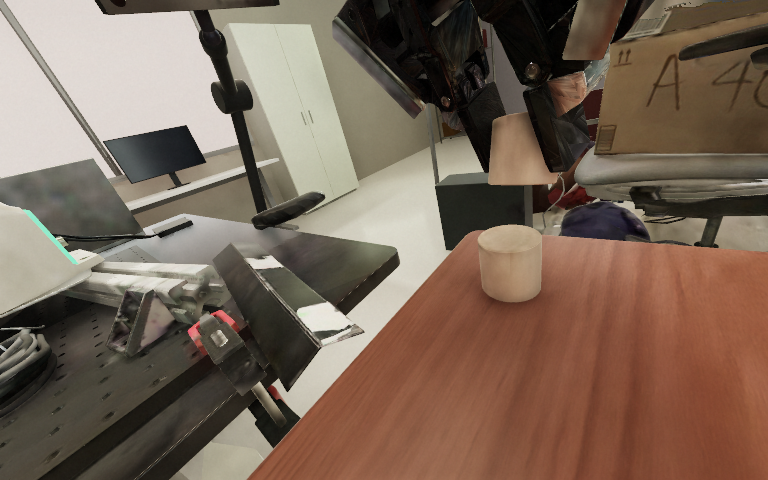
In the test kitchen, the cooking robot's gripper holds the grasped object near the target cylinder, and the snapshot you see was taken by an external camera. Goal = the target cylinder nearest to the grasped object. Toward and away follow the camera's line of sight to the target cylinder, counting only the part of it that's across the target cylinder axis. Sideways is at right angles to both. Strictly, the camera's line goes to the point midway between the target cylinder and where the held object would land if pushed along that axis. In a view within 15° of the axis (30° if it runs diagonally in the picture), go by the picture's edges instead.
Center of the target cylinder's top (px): (508, 237)
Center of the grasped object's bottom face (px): (520, 183)
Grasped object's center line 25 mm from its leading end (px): (525, 127)
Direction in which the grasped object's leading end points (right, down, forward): [0.04, 0.97, 0.25]
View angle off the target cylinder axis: 61°
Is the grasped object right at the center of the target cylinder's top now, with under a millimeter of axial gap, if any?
No
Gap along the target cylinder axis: 23.3 mm
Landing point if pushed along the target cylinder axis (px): (522, 226)
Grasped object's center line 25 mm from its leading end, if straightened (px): (518, 128)
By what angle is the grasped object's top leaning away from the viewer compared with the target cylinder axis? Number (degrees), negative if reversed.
15
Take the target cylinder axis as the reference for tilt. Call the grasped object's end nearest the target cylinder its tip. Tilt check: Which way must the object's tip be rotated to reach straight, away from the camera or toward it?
The tip must be rotated 15° away from the camera.
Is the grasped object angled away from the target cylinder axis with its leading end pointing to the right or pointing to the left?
Left
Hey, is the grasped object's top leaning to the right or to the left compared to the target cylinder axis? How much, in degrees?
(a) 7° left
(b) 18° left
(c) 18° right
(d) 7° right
d
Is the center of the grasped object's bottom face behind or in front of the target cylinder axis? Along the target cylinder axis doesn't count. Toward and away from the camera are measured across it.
Behind
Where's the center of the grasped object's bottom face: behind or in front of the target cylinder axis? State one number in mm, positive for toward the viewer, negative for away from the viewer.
-10.4
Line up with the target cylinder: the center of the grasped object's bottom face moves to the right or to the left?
Left
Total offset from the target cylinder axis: 12.3 mm
